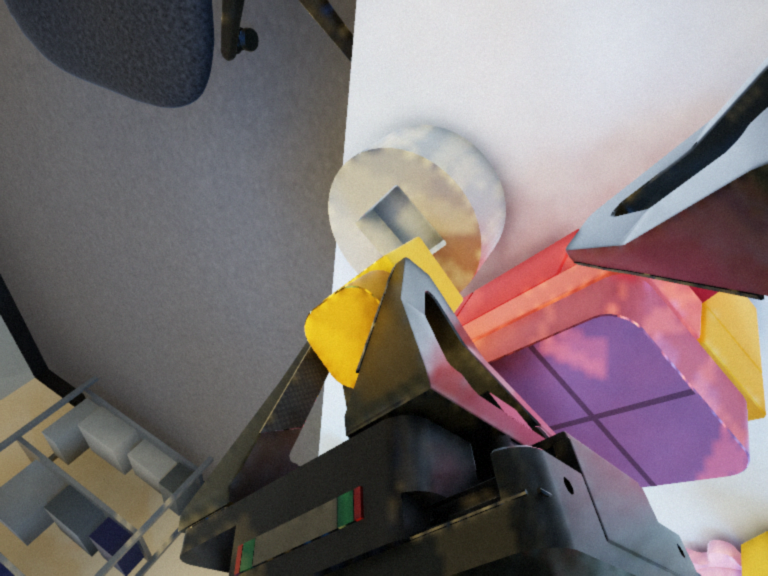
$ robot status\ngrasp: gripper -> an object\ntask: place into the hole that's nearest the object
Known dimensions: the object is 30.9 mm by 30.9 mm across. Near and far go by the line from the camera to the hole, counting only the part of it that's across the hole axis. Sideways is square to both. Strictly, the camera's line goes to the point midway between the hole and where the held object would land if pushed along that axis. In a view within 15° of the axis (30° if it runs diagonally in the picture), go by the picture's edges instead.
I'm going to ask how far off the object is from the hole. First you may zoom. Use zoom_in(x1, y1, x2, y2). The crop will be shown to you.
zoom_in(260, 130, 620, 490)
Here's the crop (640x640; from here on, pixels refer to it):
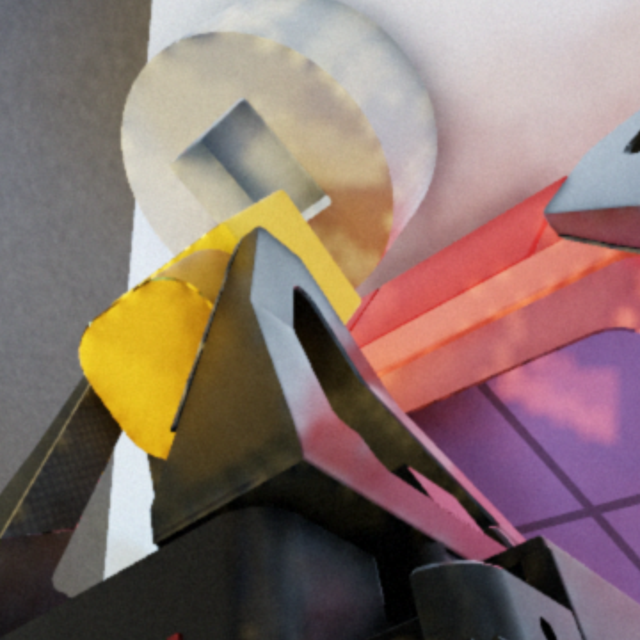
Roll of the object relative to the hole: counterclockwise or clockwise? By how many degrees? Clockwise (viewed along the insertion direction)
clockwise, 1.5°
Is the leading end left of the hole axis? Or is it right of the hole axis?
right
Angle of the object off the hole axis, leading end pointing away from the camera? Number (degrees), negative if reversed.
20.6
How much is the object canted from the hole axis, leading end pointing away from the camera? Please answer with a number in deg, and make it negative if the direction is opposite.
20.6
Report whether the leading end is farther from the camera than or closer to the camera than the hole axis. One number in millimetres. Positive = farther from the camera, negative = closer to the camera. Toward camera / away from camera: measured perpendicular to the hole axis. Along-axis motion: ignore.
1.7
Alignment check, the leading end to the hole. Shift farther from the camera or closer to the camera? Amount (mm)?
closer, 1.7 mm
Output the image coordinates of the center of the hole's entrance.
[246, 183]
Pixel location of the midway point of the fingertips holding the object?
[207, 297]
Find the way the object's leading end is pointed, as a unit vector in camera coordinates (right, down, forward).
[0.35, -0.26, 0.90]
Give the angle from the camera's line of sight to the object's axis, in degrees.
23.2°
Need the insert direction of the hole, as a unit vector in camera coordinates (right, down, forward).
[0.49, -0.53, 0.69]
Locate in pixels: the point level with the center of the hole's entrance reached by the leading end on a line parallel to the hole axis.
[301, 243]
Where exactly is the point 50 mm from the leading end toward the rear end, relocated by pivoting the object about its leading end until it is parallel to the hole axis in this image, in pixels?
[148, 422]
